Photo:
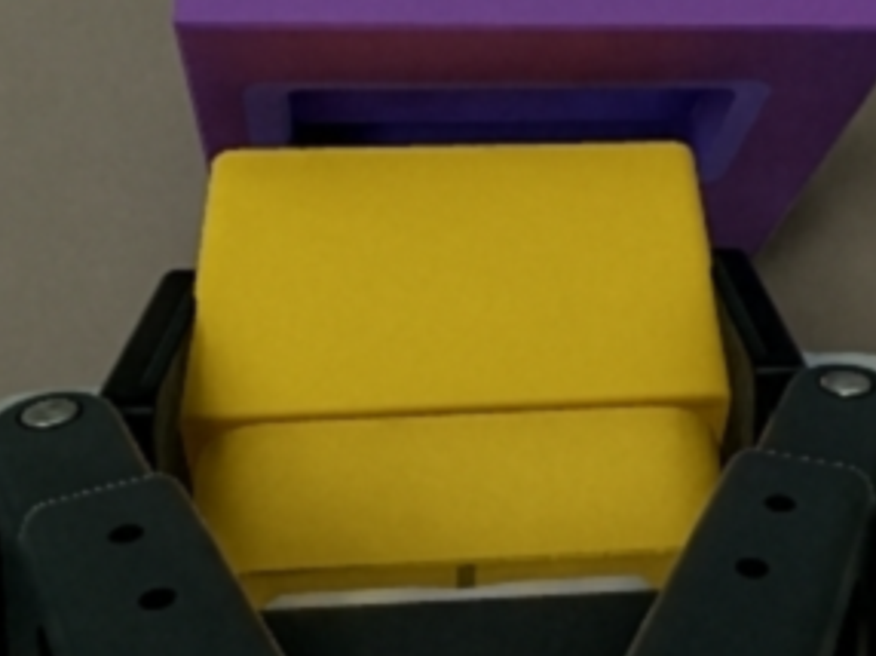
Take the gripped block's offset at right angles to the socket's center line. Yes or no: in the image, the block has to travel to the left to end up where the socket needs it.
No
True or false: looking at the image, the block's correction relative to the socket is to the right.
True
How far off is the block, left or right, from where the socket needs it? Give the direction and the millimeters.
7.2 mm left
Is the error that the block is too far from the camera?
No
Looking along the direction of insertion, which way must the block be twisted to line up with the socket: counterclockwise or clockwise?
clockwise
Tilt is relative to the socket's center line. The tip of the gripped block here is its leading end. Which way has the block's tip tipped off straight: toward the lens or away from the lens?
Away from the lens, by 19°.
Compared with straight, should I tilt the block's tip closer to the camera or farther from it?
Closer to the camera.
